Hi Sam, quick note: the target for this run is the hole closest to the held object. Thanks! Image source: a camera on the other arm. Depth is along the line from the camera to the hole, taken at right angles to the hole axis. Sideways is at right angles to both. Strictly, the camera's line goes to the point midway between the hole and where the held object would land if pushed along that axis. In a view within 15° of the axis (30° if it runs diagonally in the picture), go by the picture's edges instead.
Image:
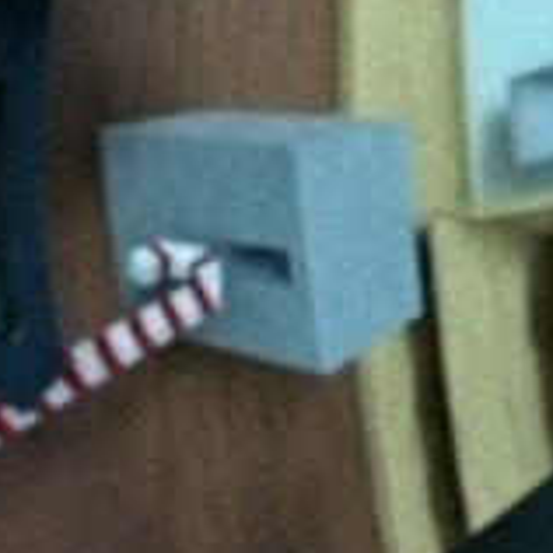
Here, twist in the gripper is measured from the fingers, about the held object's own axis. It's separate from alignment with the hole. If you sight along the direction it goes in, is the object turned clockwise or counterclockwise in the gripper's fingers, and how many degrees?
Clockwise, 26 degrees
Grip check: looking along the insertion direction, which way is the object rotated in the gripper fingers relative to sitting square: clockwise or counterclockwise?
Clockwise
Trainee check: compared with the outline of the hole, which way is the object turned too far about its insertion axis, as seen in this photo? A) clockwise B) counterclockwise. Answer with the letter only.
A
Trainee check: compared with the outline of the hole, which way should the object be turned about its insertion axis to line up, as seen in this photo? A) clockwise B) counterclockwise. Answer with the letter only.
B
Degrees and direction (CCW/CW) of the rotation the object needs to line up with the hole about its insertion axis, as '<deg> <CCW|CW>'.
25 CCW
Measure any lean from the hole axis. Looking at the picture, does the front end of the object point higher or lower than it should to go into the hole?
higher
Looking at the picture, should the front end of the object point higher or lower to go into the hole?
lower
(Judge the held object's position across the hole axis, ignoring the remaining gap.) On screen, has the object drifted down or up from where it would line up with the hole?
Up
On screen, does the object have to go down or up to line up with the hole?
Down
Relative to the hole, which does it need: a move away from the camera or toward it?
toward
